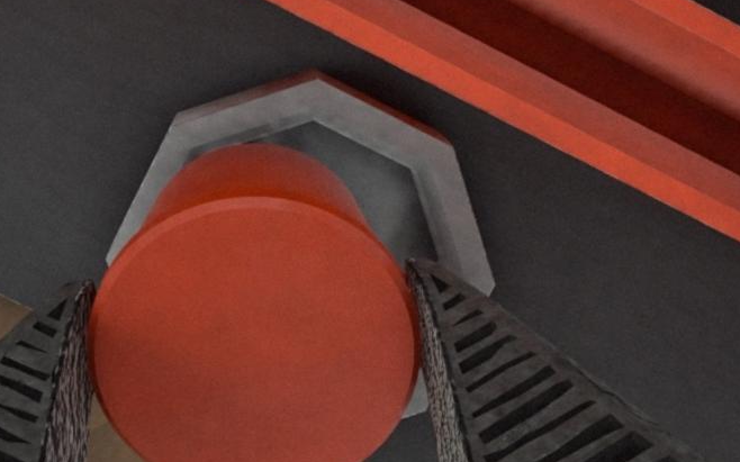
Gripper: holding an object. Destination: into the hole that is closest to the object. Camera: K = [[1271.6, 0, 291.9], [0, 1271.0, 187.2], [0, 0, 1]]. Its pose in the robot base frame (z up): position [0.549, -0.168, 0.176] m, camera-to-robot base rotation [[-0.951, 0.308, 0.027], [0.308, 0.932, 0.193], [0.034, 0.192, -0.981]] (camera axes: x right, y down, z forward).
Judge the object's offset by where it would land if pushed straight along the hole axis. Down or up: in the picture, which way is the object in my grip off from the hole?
up
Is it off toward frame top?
Yes
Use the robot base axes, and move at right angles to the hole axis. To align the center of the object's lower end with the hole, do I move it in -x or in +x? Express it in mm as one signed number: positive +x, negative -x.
-4.9
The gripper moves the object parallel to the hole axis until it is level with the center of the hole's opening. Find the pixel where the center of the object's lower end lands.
(255, 239)
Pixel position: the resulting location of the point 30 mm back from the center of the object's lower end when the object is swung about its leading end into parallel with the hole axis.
(257, 307)
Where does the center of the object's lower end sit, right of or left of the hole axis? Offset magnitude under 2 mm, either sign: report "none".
Left
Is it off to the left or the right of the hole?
left
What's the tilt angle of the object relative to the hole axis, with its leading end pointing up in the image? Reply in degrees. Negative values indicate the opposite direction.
9
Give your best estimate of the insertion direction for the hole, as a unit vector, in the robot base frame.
[0.00, 0.00, -1.00]
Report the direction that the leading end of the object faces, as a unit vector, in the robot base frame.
[-0.06, -0.14, -0.99]
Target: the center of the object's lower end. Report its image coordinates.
(255, 248)
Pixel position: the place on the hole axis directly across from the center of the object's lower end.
(302, 282)
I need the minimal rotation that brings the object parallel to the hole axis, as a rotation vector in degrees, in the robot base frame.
[8, -3, 0]
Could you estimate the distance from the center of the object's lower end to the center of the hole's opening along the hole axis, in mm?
5.7 mm
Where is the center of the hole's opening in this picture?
(300, 272)
